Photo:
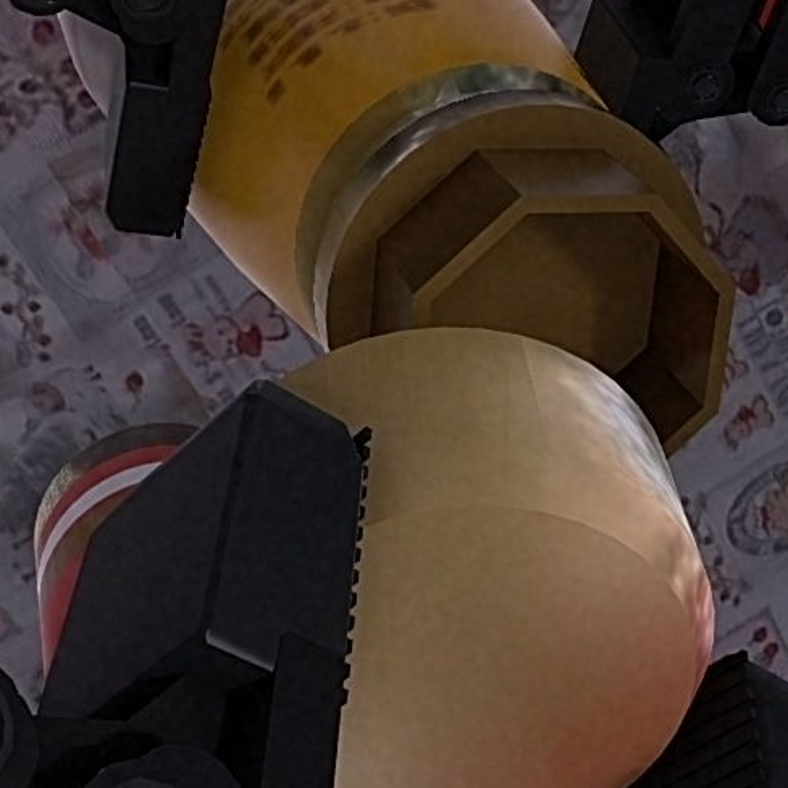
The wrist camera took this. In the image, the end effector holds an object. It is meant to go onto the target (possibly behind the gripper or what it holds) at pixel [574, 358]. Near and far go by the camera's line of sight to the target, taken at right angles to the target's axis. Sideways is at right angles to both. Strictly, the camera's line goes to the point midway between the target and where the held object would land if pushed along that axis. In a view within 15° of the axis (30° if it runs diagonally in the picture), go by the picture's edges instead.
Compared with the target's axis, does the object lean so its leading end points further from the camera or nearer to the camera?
nearer

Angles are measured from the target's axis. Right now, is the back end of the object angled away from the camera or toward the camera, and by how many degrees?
Away from the camera, 5 degrees

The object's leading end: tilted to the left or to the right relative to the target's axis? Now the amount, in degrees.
right, 13°

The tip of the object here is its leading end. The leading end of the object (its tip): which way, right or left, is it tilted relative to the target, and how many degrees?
Right, 13°

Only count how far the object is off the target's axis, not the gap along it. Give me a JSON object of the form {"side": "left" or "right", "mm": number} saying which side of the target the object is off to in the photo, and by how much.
{"side": "left", "mm": 15.1}

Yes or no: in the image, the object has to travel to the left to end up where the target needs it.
No

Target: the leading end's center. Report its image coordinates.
[436, 518]

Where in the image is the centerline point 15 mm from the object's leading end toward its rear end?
[460, 682]

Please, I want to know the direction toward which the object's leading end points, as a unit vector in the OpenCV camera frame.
[-0.09, -0.46, 0.88]

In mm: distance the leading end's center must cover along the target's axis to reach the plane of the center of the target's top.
9.0 mm

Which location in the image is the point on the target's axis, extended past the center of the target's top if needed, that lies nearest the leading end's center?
[615, 410]

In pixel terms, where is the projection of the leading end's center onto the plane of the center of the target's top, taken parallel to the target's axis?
[407, 457]
